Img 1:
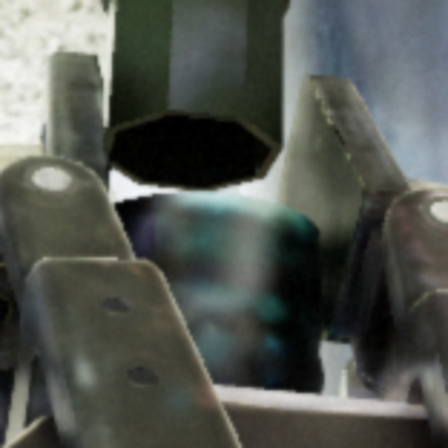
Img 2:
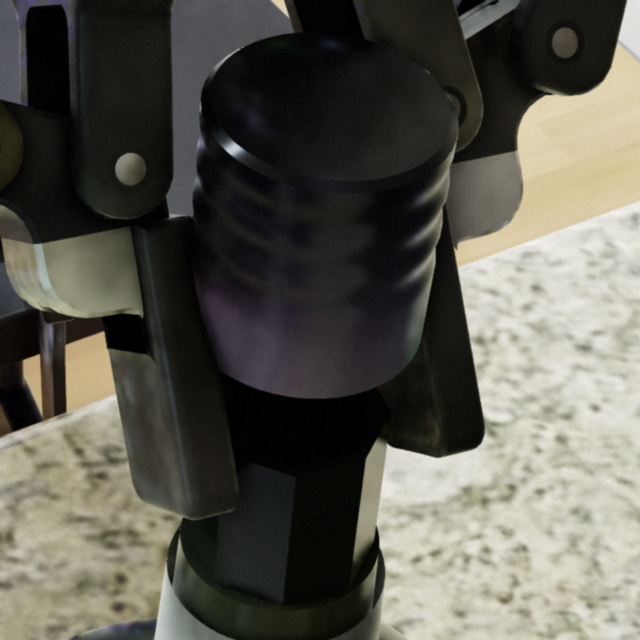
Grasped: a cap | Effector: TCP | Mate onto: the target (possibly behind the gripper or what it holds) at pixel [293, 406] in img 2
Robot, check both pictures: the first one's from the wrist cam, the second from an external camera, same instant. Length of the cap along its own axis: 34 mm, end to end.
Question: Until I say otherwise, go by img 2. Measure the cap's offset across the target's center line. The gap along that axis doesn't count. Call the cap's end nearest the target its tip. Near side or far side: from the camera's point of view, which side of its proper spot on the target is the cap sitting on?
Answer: Far side
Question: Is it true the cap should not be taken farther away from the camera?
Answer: Yes
